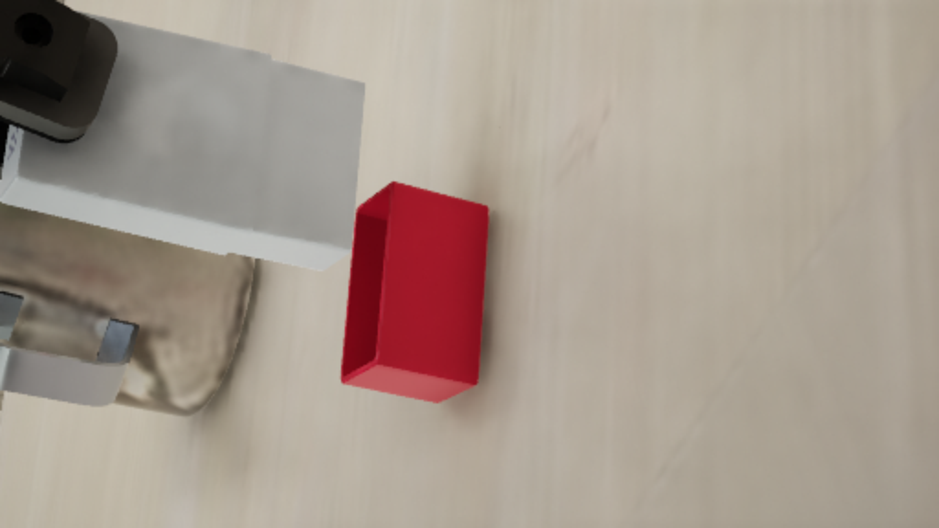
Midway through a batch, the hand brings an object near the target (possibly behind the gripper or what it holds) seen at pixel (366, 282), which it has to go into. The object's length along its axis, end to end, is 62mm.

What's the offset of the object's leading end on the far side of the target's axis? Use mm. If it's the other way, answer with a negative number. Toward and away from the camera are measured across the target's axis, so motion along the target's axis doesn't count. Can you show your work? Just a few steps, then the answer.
Leading end at (343, 177), target at (366, 282)
Gap along the axis ≈ 8.9 mm
Pushed straight in, it lands at (385, 187)
Its miss has a component of 3.9 px away from the camera
Scale that way ≈ 1.92 px/mm
Offset = 3.9 / 1.92 = 2.0 mm
Answer: 2.0
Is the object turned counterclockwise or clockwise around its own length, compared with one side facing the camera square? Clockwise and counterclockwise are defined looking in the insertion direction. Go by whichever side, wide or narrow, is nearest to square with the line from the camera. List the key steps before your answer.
Across its leading end, its midline runs from (336, 262) to (350, 94)
Square to the camera, that would run from (323, 264) to (363, 88)
So it's rolled about 22° counterclockwise
Answer: Counterclockwise
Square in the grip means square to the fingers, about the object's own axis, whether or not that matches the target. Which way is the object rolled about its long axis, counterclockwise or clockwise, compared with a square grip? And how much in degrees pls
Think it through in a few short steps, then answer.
Across its leading end, its midline runs from (336, 262) to (350, 94)
Square in the fingers, that would run from (339, 259) to (347, 97)
So it's rolled about 6° clockwise
Answer: Clockwise, 6°
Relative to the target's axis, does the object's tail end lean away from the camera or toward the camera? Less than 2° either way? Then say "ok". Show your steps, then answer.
Leading end at (343, 177)
30 mm back along its center line: (193, 142)
If it were straight, that would be at (194, 138)
The difference has a component of 0.5 px away from the camera
At about 1.45 px/mm, that's 0.5 / 1.45 = 0.3 mm
Its tail end leans asin(0.3 / 30) = 1° that way, so its leading end points toward the camera
Answer: ok
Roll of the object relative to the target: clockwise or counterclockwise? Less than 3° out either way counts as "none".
none
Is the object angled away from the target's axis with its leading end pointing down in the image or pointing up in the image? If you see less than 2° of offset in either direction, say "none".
none
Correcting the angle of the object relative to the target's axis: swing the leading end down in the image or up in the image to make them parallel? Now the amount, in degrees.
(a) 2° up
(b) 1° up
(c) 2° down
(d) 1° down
c
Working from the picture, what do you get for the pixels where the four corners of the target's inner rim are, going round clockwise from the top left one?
(357, 210), (390, 185), (375, 359), (341, 378)
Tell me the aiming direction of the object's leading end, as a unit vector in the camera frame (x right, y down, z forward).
[0.89, 0.19, 0.41]
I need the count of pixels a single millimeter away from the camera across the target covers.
1.9
